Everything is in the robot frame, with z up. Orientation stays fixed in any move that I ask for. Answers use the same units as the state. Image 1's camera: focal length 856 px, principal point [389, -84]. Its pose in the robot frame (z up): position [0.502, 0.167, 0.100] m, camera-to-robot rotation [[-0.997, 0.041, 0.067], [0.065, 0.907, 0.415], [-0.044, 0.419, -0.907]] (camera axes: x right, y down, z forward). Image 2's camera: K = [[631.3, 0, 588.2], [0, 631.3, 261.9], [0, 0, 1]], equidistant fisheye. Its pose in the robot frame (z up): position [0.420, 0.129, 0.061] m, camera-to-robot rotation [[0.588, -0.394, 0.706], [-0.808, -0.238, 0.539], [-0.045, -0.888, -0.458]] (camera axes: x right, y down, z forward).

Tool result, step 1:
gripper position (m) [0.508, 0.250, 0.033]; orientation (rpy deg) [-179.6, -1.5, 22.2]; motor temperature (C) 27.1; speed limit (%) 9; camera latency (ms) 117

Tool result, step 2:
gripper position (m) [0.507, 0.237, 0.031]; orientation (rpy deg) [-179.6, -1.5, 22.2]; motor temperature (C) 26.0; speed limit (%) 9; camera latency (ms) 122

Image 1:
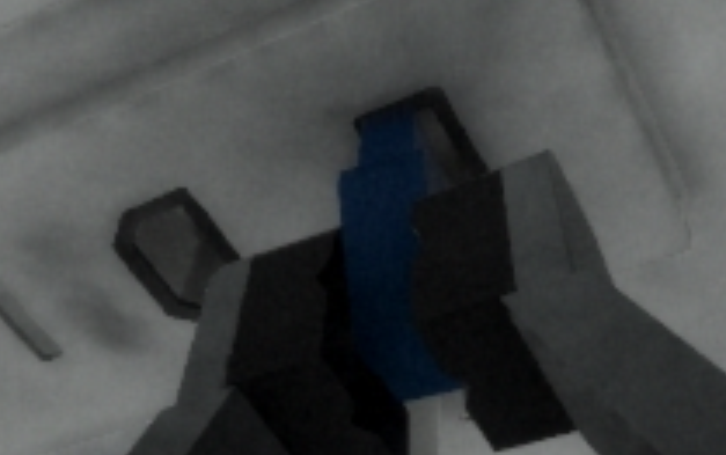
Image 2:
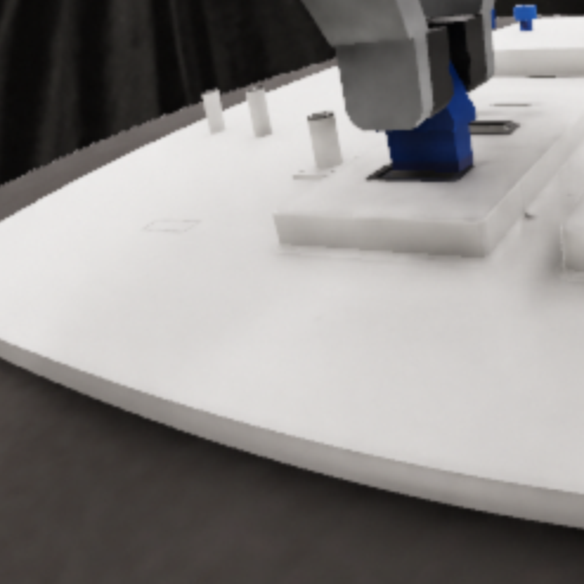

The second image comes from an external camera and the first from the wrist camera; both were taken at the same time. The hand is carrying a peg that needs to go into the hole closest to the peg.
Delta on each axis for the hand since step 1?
[-0.001, -0.013, -0.002]
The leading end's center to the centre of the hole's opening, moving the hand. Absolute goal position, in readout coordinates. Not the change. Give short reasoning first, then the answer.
Now at [0.507, 0.237, 0.031]
Move by [-0.003, 0.002, -0.001]
x: 0.507 - 0.003 = 0.504
y: 0.237 + 0.002 = 0.239
z: 0.031 - 0.001 = 0.030
=> [0.504, 0.239, 0.030]
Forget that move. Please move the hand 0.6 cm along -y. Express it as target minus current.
[0.000, -0.006, 0.000]
